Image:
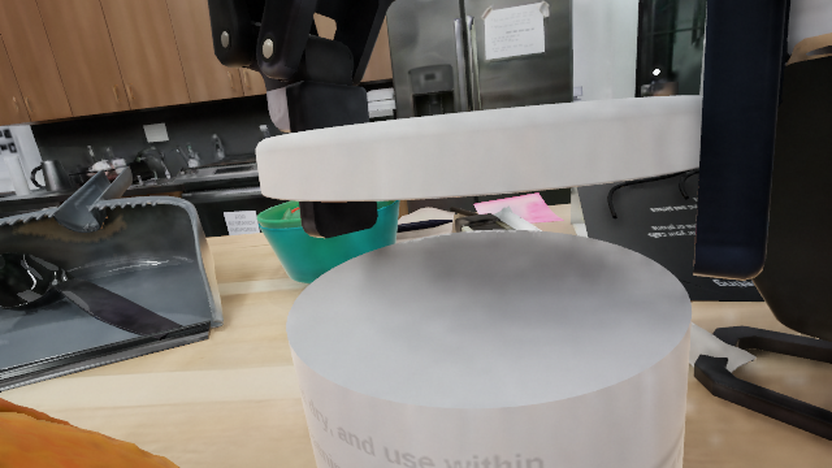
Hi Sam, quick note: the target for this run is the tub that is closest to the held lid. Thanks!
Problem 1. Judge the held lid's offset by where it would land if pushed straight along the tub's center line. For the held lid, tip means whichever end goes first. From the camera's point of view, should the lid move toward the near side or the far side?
Toward the near side.
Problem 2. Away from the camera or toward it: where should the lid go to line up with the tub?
Toward it
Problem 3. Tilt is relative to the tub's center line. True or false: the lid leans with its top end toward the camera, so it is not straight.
False
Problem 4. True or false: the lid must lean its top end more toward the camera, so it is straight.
True
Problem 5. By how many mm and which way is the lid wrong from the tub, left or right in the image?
1.7 mm right
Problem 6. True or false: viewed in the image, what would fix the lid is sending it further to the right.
False
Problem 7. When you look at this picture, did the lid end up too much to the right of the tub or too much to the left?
right
